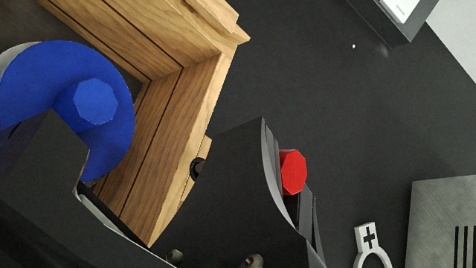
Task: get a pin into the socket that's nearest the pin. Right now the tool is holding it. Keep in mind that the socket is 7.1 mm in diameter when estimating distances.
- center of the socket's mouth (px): (200, 170)
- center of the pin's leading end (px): (197, 168)
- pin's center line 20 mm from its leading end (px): (235, 169)
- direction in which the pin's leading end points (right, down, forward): [-0.75, 0.01, 0.67]
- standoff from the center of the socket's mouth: 3.4 mm
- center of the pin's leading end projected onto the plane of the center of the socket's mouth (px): (191, 169)

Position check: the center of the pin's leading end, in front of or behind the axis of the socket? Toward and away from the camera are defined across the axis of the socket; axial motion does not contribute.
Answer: in front

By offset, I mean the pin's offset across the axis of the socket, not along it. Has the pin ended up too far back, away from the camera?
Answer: No

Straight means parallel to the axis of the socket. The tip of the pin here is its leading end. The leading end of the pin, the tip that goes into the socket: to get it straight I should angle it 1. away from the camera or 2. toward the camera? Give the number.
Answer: 1

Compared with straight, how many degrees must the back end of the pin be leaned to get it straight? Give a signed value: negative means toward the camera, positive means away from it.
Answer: -2°

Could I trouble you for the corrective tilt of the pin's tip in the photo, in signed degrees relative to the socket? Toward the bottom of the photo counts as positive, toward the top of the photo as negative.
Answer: +9°
